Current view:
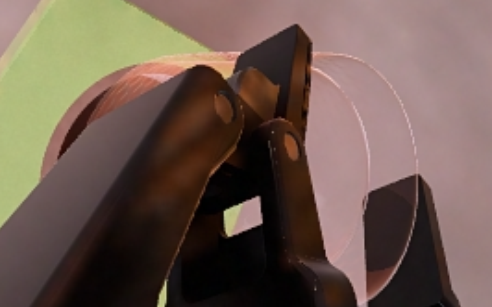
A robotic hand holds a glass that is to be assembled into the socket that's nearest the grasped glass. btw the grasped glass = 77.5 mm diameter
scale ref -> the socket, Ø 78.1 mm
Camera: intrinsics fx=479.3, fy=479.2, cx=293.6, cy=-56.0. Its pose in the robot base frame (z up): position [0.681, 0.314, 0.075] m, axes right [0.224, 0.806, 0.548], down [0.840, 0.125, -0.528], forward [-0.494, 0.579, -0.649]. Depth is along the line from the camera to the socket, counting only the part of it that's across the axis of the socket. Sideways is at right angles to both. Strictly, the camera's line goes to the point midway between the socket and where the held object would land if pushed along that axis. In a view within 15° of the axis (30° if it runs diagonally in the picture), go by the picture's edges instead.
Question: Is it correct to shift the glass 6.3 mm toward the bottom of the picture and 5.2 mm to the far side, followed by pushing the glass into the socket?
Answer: Not yet. Swing the glass's tail end 6° toward the bottom of the picture and 5° to the near side, pivoting on its leading end. Then make that move, and guide it straight in.
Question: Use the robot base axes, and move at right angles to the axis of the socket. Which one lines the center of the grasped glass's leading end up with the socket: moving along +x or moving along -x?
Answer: +x
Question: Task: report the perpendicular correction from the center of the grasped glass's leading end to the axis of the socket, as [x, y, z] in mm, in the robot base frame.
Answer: [7.4, 2.3, -2.6]
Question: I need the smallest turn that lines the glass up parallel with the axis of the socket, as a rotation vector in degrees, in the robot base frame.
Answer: [6, 3, -2]
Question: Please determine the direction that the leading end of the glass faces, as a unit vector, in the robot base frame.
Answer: [-0.28, -0.11, -0.95]
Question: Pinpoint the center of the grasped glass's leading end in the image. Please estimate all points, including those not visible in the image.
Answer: (175, 155)
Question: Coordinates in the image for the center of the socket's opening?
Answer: (148, 163)
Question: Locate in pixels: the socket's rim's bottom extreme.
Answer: (107, 261)
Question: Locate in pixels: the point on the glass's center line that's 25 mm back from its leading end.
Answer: (210, 158)
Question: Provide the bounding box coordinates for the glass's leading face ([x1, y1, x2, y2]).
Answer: [74, 55, 252, 270]
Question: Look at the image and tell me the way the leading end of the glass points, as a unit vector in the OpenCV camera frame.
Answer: [-0.68, 0.26, 0.69]
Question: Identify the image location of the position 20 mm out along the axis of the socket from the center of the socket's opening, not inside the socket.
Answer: (165, 169)
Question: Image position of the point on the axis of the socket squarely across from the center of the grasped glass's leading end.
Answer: (180, 175)
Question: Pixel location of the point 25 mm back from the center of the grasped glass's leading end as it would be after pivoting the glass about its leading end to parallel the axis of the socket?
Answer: (203, 164)
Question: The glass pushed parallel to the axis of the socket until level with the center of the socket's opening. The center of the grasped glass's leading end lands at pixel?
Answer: (144, 145)
